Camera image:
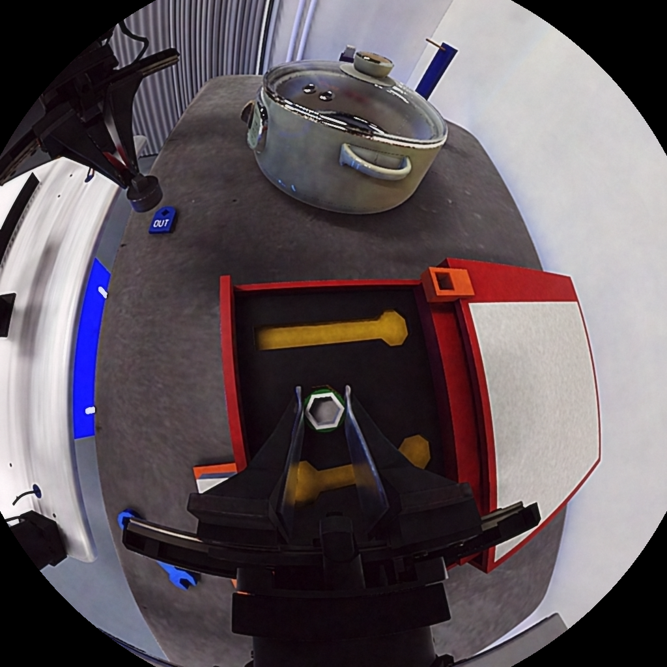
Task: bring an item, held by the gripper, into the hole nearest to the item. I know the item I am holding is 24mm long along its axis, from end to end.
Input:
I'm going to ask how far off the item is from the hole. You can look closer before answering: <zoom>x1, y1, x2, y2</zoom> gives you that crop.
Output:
<zoom>280, 360, 380, 460</zoom>
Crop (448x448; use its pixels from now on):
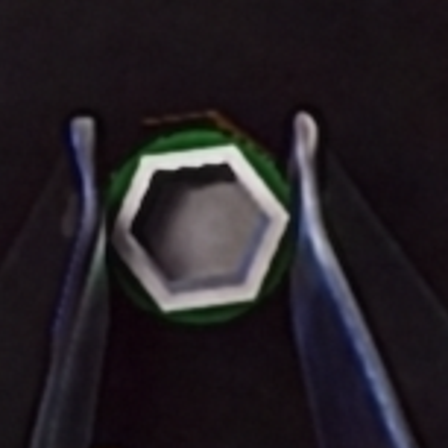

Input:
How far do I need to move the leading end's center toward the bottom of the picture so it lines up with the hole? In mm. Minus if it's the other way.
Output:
-0.2

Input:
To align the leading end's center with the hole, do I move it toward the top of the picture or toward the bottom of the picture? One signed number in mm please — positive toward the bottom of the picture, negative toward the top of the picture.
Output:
-0.2

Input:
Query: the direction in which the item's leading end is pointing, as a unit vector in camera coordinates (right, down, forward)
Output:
[-0.08, 0.17, 0.98]

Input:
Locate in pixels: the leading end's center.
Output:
(190, 206)

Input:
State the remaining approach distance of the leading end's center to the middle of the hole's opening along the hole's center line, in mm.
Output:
Can't tell exactly when looking along the axis: probably 0 to 9 mm. A side view would settle it.

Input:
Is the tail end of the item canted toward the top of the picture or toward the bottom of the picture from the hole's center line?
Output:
down

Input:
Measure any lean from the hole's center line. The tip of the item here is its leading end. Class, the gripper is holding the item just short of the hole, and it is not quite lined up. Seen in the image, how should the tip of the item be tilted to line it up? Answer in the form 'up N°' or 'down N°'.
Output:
down 5°

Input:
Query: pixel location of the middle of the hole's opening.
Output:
(193, 204)

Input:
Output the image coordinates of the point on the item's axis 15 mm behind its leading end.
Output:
(195, 219)

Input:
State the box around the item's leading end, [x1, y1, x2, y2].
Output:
[105, 123, 274, 288]

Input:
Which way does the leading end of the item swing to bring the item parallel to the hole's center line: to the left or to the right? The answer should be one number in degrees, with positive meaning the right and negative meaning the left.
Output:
-9

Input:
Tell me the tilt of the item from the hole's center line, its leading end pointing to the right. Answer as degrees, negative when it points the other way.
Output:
9
